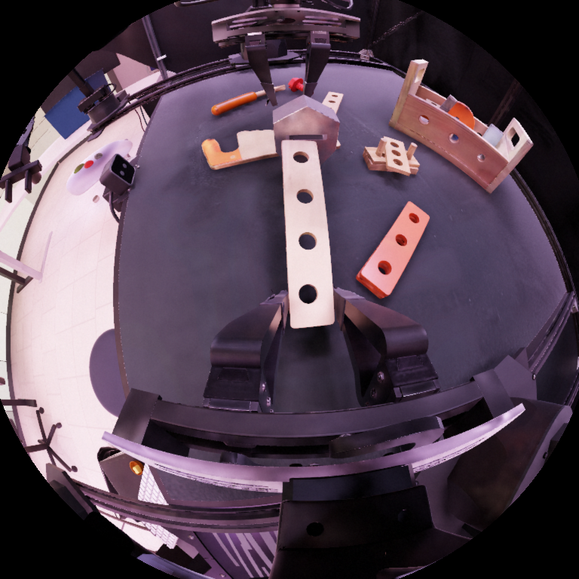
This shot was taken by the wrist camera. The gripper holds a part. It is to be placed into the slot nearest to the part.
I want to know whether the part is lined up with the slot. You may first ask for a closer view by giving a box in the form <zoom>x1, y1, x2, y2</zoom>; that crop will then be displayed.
<zoom>210, 130, 360, 280</zoom>
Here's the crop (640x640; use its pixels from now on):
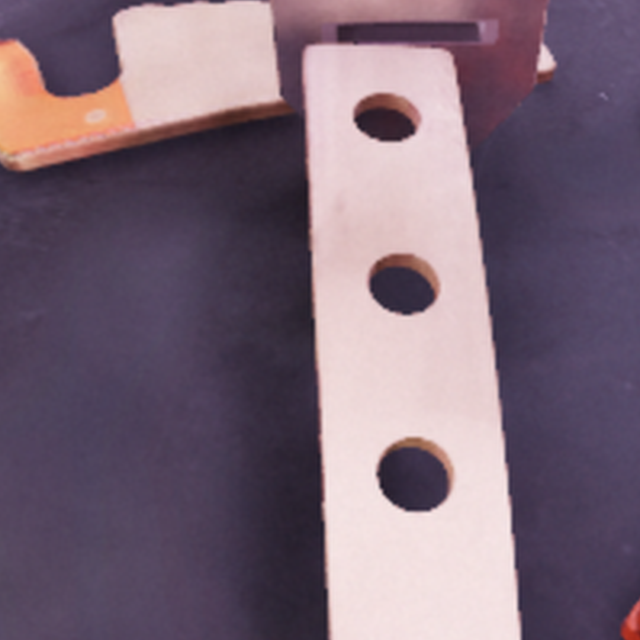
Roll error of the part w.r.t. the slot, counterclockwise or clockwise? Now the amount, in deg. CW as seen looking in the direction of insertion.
5° clockwise
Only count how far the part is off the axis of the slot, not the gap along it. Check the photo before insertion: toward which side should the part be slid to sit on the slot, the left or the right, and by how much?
The right, 7.4 mm
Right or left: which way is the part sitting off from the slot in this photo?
left
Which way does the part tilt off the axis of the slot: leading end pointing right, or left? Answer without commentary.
right
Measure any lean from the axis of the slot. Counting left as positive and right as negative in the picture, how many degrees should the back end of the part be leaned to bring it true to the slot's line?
-3°
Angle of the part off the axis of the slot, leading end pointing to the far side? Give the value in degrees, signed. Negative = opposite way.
-12
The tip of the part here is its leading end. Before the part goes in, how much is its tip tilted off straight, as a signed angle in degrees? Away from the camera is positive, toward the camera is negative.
-12°
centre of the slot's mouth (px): [410, 31]
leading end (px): [377, 51]
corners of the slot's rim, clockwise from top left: [336, 24], [484, 21], [482, 41], [336, 44]
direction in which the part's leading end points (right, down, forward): [-0.05, -1.00, 0.08]
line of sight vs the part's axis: 46°
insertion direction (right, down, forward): [-0.06, -0.96, 0.29]
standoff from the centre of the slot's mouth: 0.60 cm
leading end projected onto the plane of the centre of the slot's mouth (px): [374, 36]
